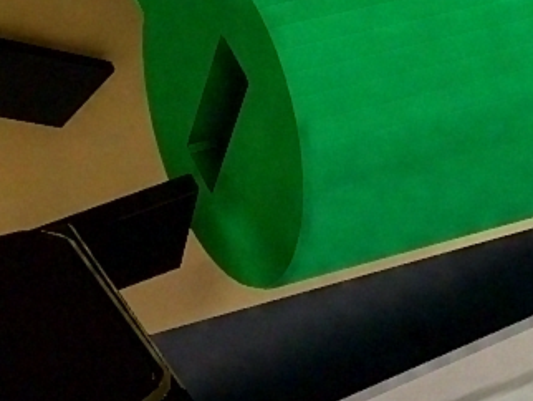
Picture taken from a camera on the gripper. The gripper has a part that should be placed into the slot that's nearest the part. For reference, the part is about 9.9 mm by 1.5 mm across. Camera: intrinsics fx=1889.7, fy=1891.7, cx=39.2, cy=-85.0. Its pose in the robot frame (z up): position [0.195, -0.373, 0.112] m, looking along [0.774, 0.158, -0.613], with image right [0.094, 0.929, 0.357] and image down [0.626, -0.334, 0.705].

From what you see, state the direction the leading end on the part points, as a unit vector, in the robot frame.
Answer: [0.15, 0.99, -0.06]

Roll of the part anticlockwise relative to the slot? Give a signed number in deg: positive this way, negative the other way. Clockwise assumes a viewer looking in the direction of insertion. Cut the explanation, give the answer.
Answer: -2

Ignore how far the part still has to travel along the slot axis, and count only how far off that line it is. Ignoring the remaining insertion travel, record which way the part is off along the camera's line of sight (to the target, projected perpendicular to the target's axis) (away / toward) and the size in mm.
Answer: Toward, 3.3 mm

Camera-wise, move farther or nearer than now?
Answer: Farther

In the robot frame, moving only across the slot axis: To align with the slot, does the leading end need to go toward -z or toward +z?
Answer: -z

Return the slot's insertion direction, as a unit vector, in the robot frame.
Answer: [0.24, 0.97, 0.00]

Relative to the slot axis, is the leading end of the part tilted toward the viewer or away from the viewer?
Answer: toward

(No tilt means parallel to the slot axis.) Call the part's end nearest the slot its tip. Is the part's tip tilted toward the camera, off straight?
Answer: Yes.

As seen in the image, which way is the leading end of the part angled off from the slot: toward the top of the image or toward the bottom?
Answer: top

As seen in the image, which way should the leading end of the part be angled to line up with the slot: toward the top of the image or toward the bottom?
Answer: bottom
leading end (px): (185, 221)
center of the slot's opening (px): (216, 115)
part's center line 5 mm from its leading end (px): (118, 245)
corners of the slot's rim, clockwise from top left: (221, 32), (249, 82), (211, 195), (186, 146)
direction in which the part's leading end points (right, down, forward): [0.91, -0.27, 0.31]
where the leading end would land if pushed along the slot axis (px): (258, 202)
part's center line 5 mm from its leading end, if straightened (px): (117, 238)
